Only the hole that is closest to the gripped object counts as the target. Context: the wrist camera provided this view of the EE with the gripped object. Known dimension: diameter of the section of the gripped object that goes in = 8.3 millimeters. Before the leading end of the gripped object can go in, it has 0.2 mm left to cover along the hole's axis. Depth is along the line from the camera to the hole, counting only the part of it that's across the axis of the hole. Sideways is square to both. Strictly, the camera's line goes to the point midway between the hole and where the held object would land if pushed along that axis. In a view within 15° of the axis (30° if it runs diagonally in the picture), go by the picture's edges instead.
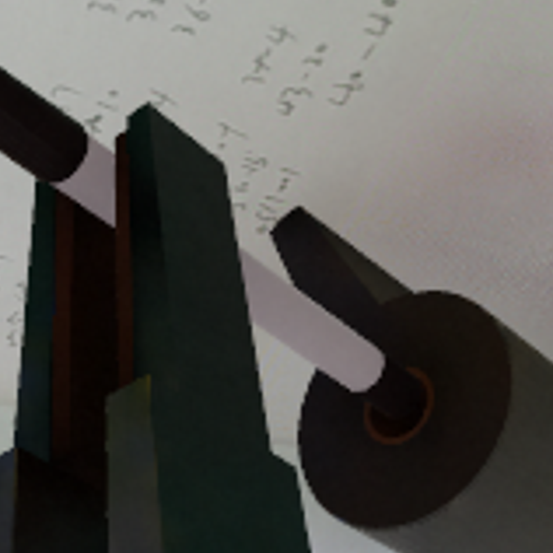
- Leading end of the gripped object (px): x=403, y=397
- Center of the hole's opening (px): x=398, y=405
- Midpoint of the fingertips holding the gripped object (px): x=130, y=176
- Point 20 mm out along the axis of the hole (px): x=325, y=356
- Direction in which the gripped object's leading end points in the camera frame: [0.67, 0.47, 0.58]
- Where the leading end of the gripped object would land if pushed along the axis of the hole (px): x=404, y=398
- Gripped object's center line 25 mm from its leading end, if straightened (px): x=311, y=335

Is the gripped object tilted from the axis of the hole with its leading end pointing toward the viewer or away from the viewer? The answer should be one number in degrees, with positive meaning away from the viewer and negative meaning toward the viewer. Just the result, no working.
1
